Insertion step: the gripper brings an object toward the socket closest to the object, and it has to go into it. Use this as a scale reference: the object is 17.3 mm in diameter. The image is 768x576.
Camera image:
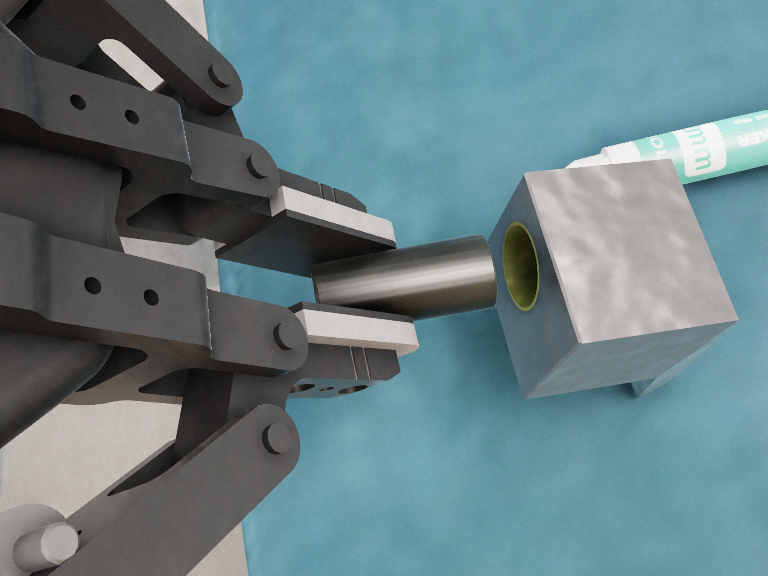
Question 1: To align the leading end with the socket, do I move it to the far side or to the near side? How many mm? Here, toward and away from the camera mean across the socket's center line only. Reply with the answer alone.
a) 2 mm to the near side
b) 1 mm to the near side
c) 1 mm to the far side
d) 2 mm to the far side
b
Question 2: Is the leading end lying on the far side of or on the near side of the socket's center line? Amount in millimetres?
1 mm to the far side
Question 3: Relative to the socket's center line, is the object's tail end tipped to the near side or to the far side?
far side
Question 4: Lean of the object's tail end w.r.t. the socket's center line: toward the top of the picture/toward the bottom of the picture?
down
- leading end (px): (486, 271)
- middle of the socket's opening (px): (519, 266)
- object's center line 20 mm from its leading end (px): (400, 285)
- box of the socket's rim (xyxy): [503, 224, 537, 307]
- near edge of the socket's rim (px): (536, 264)
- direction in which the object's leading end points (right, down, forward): [0.98, -0.17, 0.10]
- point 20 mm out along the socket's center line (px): (436, 276)
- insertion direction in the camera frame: [0.97, -0.12, 0.22]
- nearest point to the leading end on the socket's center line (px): (487, 270)
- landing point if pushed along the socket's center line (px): (518, 267)
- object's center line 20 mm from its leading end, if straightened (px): (402, 281)
